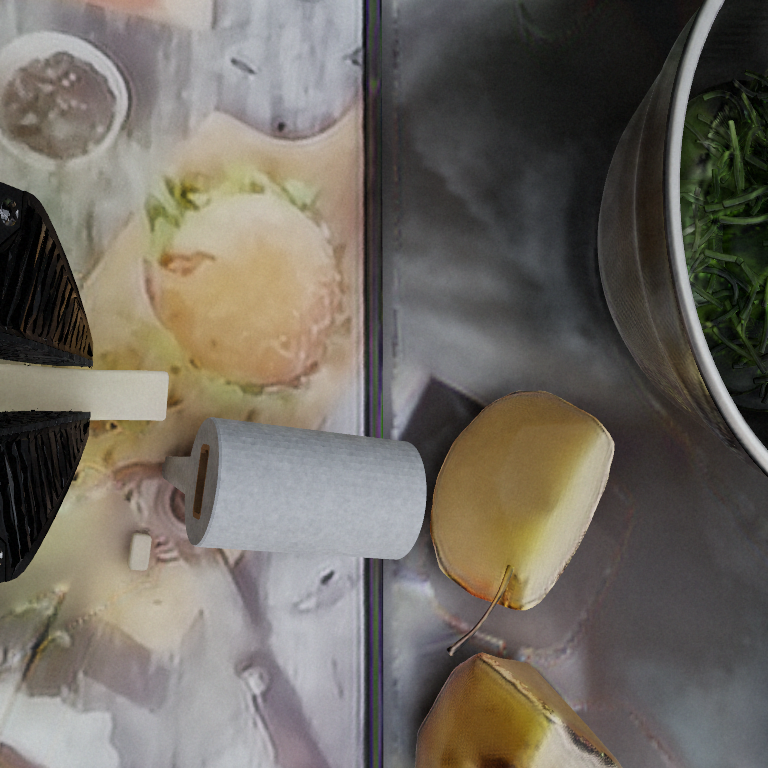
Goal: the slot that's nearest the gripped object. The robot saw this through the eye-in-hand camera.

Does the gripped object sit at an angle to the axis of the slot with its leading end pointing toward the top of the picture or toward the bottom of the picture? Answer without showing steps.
up

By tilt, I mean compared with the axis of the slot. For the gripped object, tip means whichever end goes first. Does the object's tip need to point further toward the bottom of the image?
Yes

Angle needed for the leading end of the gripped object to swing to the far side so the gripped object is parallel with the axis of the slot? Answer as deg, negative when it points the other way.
2

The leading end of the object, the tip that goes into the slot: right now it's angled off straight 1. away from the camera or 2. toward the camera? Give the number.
2

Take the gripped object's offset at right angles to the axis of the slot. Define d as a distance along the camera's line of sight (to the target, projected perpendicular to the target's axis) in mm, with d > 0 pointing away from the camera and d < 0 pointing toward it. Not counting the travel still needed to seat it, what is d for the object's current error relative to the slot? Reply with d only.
6
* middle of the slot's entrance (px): (200, 481)
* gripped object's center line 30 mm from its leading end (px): (29, 391)
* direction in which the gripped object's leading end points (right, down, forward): [0.92, 0.04, 0.38]
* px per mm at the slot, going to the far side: 1.1
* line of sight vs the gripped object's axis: 81 deg
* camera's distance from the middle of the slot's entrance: 21.1 cm
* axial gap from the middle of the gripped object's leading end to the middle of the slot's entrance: 9 mm
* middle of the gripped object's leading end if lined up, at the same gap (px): (161, 477)
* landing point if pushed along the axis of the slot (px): (205, 401)
